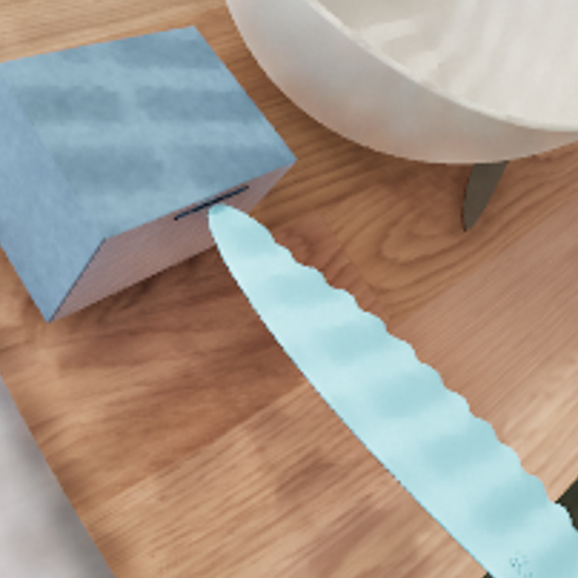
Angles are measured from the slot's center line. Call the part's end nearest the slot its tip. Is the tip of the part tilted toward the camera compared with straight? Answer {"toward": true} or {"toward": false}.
{"toward": false}
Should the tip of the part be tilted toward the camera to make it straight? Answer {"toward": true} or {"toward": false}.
{"toward": true}
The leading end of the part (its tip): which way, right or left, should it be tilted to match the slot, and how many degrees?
Right, 4°
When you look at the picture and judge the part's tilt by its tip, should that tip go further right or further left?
The tip should go further right.
